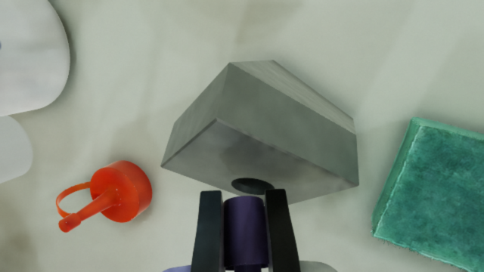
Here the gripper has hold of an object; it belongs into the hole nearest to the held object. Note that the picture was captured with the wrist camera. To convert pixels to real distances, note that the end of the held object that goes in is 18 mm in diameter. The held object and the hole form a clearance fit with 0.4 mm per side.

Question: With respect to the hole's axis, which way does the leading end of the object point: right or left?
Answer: Left
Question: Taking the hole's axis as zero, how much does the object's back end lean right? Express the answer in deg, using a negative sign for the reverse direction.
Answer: 12.2
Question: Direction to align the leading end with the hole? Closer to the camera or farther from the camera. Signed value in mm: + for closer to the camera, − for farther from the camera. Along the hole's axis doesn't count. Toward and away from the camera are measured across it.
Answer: -9.4
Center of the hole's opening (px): (252, 186)
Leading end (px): (243, 202)
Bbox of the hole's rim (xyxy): [231, 177, 274, 194]
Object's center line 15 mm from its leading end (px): (246, 243)
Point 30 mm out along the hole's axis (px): (242, 262)
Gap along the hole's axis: 10.2 mm
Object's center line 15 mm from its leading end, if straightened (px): (237, 242)
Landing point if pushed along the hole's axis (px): (246, 177)
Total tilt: 12.2°
